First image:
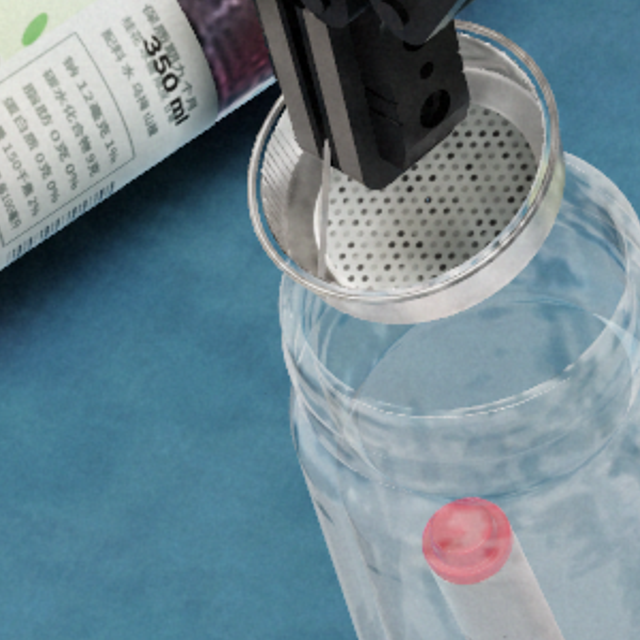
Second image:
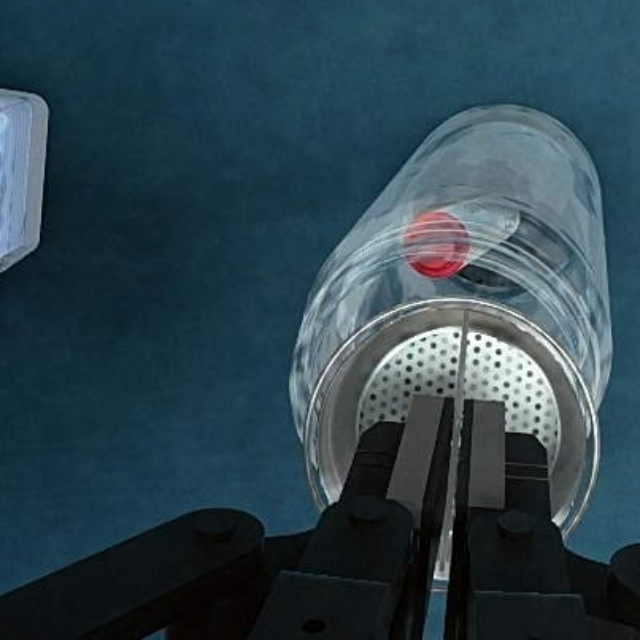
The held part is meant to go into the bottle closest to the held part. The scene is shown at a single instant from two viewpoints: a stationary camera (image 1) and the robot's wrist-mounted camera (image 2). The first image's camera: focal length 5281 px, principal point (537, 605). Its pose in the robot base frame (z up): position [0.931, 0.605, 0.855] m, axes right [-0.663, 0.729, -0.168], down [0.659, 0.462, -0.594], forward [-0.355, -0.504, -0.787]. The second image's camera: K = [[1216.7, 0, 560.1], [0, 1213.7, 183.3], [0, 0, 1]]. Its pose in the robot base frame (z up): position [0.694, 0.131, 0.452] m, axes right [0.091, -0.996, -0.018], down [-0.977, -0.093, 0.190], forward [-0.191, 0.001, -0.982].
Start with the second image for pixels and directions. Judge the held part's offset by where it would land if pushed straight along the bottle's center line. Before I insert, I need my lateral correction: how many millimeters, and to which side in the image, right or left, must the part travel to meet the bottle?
5 mm, left
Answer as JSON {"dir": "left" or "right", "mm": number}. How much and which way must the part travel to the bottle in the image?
{"dir": "left", "mm": 5}
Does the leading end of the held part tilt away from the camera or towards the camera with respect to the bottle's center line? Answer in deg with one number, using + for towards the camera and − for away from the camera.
-12
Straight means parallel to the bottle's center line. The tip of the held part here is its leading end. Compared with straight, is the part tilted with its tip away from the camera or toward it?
It's tilted with its tip away from the camera.
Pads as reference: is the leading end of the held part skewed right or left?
Right
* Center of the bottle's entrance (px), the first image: (460, 275)
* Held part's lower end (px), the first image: (429, 201)
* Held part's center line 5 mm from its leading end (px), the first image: (418, 185)
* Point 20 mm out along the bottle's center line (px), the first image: (437, 192)
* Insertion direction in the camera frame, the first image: [0.17, 0.59, 0.79]
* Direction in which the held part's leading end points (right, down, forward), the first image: [0.30, 0.43, 0.85]
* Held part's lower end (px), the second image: (458, 430)
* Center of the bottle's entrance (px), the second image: (441, 394)
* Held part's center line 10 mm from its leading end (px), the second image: (452, 440)
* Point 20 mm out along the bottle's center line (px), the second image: (428, 435)
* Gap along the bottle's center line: 14 mm
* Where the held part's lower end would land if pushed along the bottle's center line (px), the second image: (465, 403)
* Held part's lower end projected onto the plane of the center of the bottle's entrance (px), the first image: (444, 257)
